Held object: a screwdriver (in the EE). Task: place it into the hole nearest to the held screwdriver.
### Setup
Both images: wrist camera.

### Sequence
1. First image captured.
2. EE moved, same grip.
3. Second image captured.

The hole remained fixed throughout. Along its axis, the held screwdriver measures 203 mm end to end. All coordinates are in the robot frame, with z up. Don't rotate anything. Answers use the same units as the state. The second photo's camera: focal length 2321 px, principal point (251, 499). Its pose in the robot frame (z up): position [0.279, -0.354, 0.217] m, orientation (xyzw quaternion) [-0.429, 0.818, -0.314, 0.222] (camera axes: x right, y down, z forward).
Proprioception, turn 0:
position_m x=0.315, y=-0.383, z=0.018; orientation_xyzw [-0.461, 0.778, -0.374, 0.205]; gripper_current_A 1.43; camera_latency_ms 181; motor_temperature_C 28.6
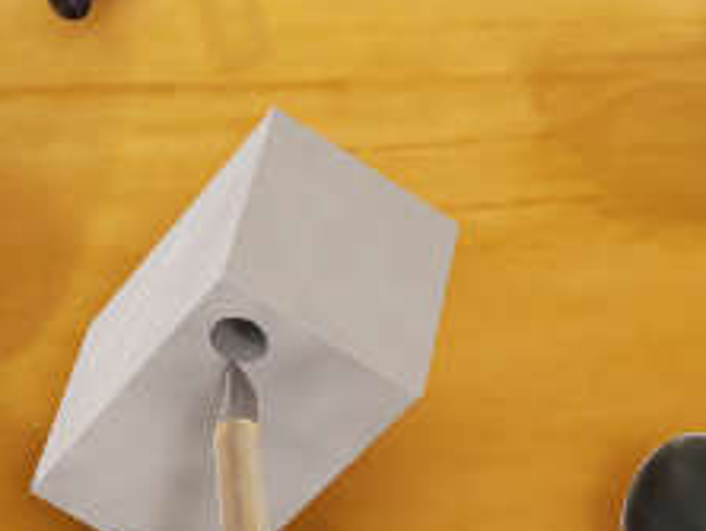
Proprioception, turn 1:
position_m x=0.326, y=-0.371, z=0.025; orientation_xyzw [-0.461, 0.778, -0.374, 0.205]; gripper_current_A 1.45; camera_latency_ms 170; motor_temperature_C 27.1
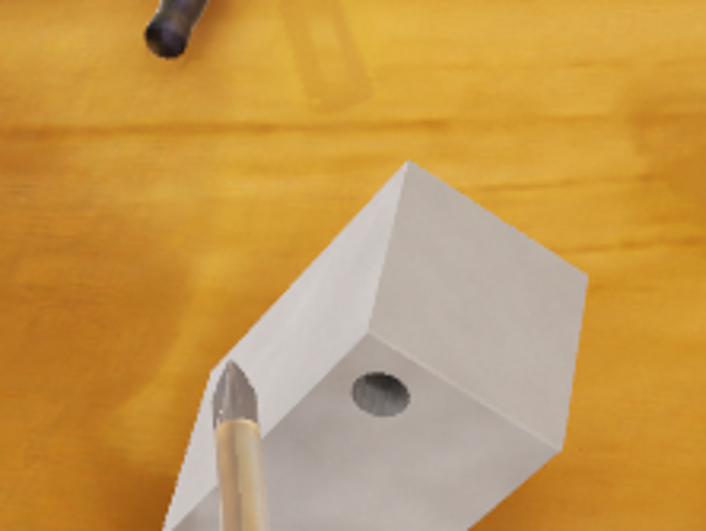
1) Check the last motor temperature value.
27.1 C
